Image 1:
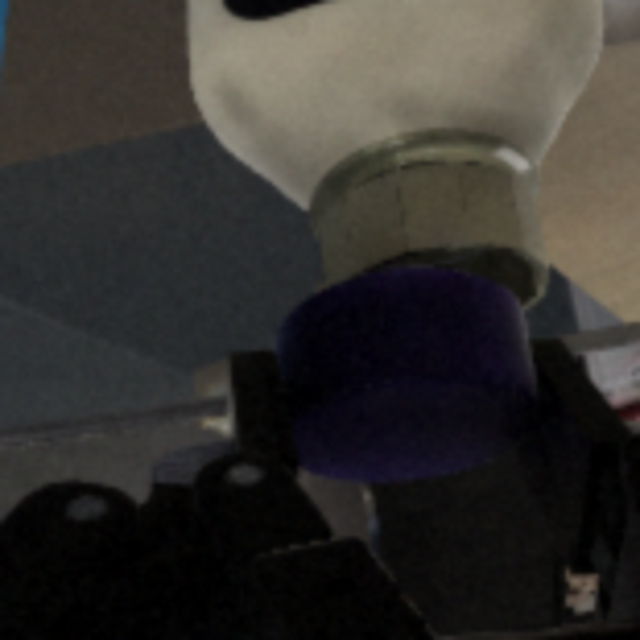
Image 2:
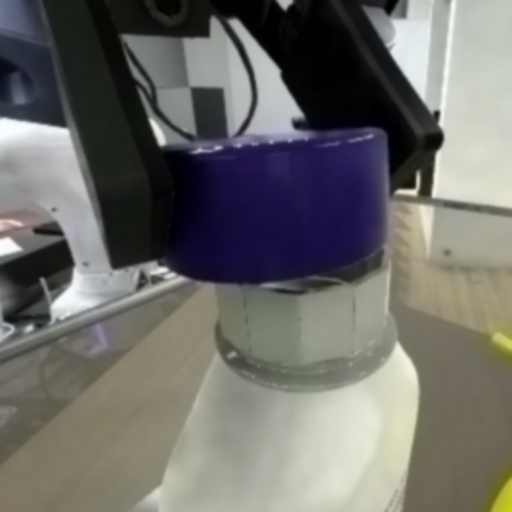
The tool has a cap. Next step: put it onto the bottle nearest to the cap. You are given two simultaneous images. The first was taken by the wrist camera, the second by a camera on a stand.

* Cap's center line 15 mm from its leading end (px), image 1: (407, 421)
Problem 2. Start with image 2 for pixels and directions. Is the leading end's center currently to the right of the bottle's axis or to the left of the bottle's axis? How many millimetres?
Left, 5.4 mm
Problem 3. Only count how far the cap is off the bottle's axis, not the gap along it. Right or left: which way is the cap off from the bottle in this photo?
It's off to the left.
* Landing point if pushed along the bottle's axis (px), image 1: (392, 306)
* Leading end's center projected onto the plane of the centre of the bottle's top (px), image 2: (275, 262)
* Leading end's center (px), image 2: (273, 238)
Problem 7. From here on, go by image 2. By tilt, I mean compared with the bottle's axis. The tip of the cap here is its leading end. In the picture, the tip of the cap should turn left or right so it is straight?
left
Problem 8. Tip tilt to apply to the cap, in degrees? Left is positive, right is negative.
+2.7°
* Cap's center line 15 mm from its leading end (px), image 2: (263, 154)
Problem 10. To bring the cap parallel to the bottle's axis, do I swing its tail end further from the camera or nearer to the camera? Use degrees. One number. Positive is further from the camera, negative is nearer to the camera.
-2.6
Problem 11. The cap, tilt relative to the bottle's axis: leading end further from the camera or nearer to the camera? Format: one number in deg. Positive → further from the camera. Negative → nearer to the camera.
-2.6
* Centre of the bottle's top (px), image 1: (439, 298)
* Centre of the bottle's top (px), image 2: (302, 250)
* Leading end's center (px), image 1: (396, 334)
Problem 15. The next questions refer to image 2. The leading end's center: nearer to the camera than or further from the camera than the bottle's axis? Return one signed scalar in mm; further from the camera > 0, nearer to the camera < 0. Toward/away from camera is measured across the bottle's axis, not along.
-5.4
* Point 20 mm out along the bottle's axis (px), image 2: (298, 148)
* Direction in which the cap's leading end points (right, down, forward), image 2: [0.08, 0.93, 0.35]
